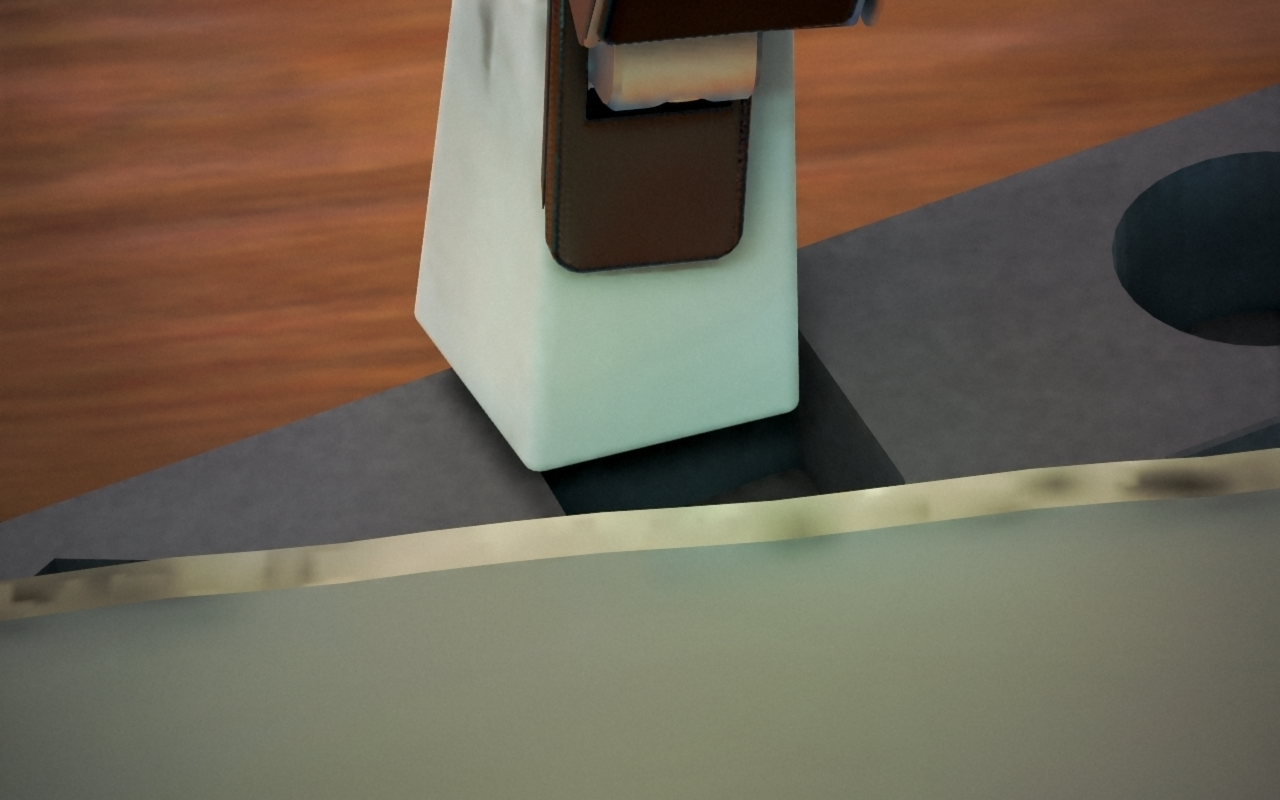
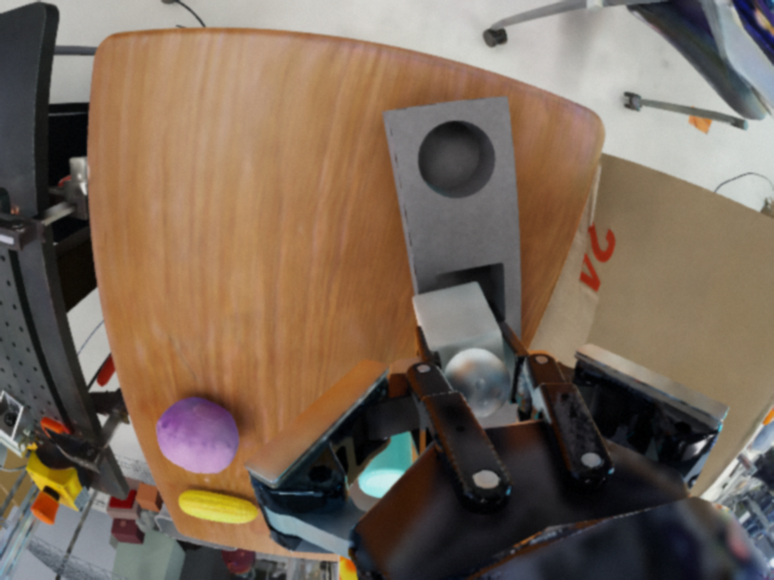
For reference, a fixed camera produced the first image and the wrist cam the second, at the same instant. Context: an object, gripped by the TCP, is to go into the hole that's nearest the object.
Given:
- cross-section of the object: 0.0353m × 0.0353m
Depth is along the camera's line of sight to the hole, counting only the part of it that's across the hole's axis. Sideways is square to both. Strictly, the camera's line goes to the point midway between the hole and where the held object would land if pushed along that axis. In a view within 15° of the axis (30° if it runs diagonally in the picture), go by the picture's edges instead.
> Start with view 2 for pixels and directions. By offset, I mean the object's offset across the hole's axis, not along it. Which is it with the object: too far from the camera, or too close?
Too far from the camera, 2.2 mm.

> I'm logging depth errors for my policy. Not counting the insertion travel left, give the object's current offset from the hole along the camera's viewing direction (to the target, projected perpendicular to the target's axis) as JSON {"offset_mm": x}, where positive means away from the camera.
{"offset_mm": 2.2}

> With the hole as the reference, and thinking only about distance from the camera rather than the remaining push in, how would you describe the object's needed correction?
Closer to the camera

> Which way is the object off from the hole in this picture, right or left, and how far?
Left, 14.9 mm

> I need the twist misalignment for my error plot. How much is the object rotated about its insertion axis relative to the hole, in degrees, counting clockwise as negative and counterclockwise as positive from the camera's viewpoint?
3.4°

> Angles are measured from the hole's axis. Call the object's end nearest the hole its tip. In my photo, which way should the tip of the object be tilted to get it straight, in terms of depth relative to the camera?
Toward the camera
